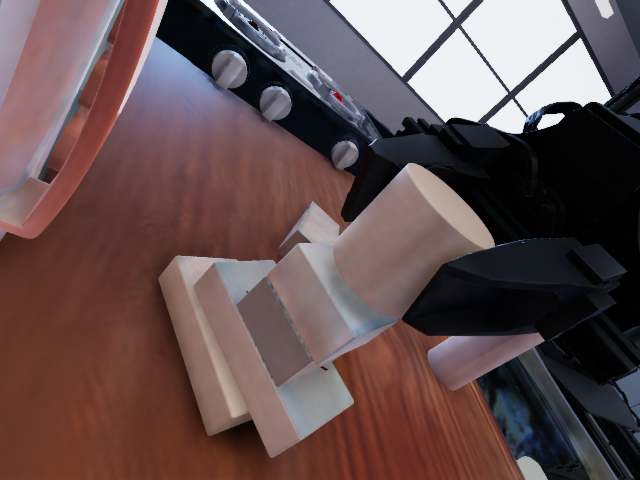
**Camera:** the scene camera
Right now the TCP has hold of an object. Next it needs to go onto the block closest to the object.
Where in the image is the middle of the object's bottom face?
[373, 274]
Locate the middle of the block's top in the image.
[352, 283]
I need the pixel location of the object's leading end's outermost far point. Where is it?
[388, 260]
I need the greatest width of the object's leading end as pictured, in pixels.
104 px
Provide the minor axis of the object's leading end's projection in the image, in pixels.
47 px
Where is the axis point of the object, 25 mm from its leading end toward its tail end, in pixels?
[437, 216]
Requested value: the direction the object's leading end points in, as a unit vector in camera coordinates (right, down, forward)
[-0.59, 0.64, 0.49]
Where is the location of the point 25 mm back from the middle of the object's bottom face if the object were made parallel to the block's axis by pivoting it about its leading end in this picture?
[441, 218]
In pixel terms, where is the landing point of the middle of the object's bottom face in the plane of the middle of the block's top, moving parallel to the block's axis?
[355, 288]
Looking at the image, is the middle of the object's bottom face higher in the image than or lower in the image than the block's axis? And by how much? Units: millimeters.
Lower, 1.9 mm
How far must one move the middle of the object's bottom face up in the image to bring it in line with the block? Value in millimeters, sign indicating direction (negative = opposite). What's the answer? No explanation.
1.9
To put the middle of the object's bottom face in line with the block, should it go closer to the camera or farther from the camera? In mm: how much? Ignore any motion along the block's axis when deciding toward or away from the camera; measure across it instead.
Farther, 0.7 mm
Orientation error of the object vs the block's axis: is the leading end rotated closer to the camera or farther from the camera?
Farther
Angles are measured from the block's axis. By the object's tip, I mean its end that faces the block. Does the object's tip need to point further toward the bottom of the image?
No
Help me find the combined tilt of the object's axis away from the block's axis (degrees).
5 deg
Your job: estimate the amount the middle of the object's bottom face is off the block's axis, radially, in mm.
2.1 mm
